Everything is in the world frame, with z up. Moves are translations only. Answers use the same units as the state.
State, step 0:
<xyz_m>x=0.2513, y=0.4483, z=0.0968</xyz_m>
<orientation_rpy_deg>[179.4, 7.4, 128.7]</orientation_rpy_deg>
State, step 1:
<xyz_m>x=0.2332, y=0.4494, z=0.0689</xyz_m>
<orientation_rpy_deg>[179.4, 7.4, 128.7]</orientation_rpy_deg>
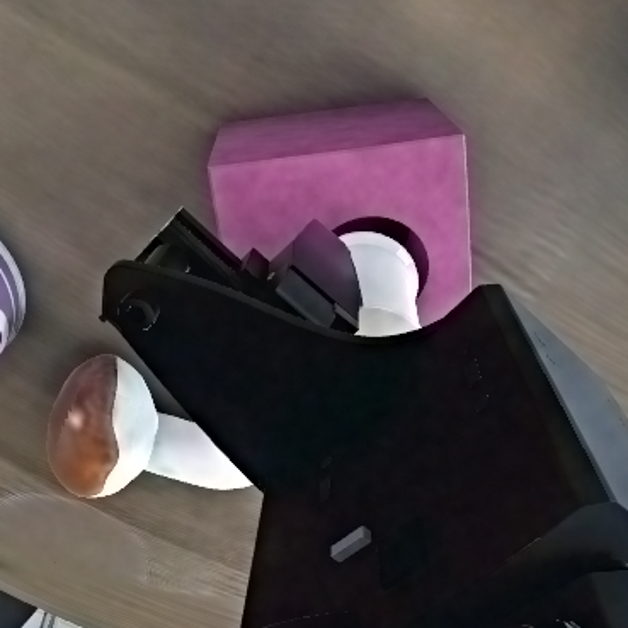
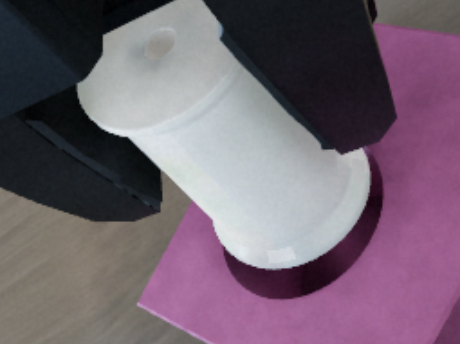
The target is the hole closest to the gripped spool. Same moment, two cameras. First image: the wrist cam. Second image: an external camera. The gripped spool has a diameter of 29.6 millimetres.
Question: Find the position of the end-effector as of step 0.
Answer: x=0.2513, y=0.4483, z=0.0968
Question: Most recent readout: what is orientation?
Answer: [179.4, 7.4, 128.7]
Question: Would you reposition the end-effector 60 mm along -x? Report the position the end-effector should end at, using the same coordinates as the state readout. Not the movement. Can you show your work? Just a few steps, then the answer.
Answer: Now at x=0.2332, y=0.4494, z=0.0689
Move by x=-0.0600, y=0.0000, z=0.0000
x: 0.2332 - 0.0600 = 0.1732
y: 0.4494 + 0.0000 = 0.4494
z: 0.0689 + 0.0000 = 0.0689
Final answer: x=0.1732, y=0.4494, z=0.0689
